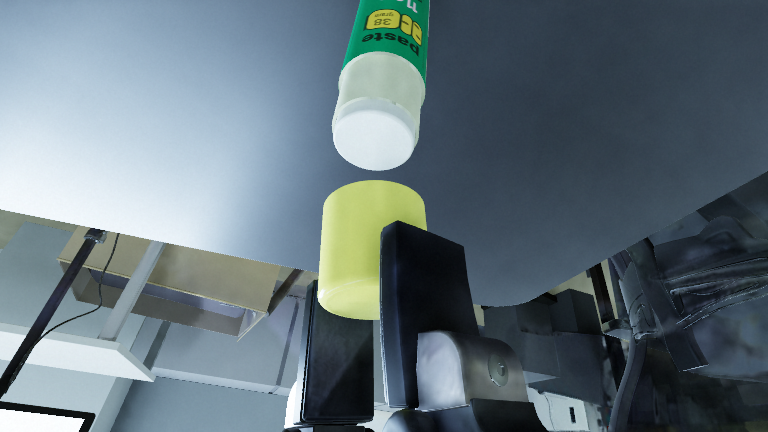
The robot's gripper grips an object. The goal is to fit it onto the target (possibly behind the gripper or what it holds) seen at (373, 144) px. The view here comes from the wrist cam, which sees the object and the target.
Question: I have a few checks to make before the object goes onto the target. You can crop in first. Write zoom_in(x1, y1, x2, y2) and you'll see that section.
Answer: zoom_in(180, 40, 510, 370)
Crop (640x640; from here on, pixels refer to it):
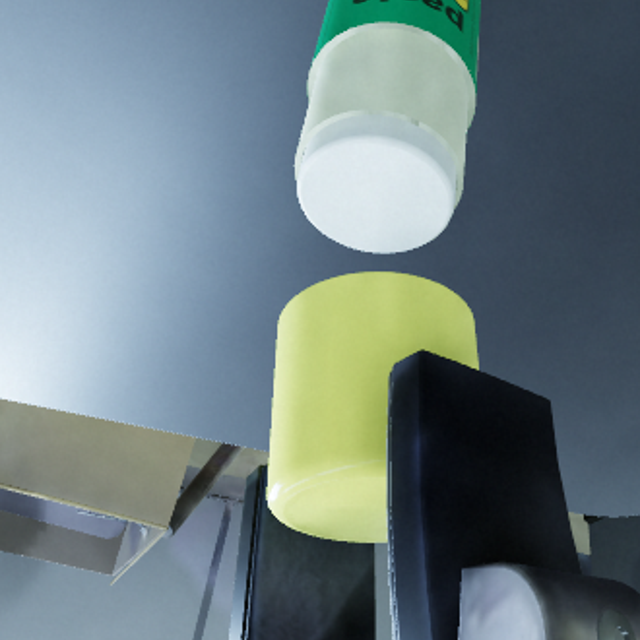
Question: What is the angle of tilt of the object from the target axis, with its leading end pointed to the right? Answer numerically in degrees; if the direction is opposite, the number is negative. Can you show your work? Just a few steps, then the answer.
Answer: Leading end at [376, 331]
20 mm back along its center line: [378, 448]
If it were straight, that would be at [360, 446]
The difference has a component of 18.0 px to the right
At about 7.03 px/mm, that's 18.0 / 7.03 = 2.6 mm
Its rear end leans asin(2.6 / 20) = 7° that way, so its leading end points to the left
Answer: -7
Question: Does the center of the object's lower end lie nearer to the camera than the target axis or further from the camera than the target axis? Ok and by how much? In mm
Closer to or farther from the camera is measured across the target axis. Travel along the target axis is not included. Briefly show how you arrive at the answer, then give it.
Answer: Leading end at [376, 331], target at [375, 202]
Gap along the axis ≈ 15.7 mm
Pushed straight on, it lands at [386, 256]
Its miss has a component of 51.6 px further from the camera
Scale that way ≈ 4.2 px/mm
Offset = 51.6 / 4.2 = 12.3 mm
Answer: Further, 12.3 mm
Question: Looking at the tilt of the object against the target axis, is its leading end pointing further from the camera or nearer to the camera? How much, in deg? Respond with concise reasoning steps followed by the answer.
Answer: If it were straight, the object would be seen about 56° from end-on
It's seen about 56° from end-on
Its rear end leans 56 - 56 = 0°
Answer: 0°
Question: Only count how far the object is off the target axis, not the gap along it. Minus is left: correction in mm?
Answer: -3.2 mm
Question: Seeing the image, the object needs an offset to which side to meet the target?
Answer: The left
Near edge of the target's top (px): [383, 139]
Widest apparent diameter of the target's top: 161 px
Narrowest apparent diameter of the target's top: 115 px
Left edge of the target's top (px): [294, 190]
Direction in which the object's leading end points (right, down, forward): [-0.03, -0.84, 0.54]
